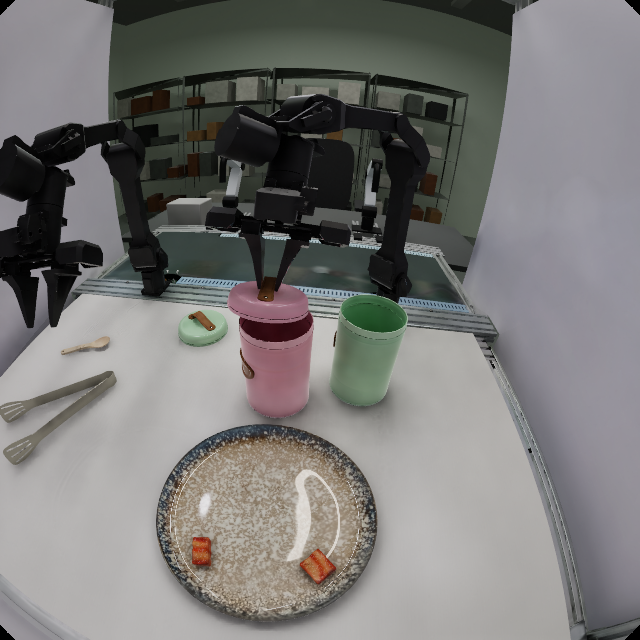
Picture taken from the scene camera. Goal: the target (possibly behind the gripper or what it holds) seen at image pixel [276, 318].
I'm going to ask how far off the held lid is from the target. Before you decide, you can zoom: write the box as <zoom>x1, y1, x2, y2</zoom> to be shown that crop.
<zoom>170, 250, 330, 410</zoom>
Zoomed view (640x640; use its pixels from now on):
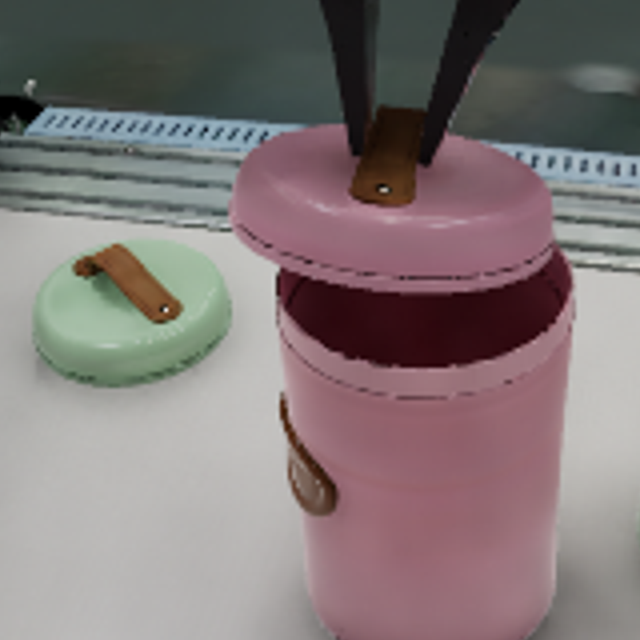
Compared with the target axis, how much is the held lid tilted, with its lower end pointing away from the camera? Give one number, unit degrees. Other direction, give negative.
-12
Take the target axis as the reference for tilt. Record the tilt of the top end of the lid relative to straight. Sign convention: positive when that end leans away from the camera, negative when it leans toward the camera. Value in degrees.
12°
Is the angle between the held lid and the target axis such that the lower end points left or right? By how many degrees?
left, 7 degrees
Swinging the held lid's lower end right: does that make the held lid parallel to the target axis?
yes
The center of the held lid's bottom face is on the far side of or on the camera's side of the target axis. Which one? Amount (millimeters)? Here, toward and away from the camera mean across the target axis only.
Hard to tell from this view: probably between 2.0 mm to the far side and 13.0 mm to the far side. A closer look or another angle would help.
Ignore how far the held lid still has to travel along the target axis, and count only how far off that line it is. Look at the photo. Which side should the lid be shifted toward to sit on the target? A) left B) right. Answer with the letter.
B
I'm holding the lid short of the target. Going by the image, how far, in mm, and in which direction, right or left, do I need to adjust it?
11.4 mm, right
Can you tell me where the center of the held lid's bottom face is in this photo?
(391, 226)
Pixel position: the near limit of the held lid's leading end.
(394, 292)
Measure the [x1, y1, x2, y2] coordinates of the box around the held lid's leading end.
[229, 172, 551, 294]
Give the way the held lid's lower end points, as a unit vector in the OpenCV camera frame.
[-0.16, 0.91, 0.37]
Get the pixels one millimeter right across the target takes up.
2.9
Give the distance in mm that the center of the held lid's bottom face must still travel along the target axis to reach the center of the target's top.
14.7 mm
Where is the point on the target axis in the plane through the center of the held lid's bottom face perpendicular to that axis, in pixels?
(424, 239)
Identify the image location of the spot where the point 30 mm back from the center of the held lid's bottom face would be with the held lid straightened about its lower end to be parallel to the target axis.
(389, 149)
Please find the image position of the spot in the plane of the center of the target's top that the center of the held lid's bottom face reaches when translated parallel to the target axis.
(392, 261)
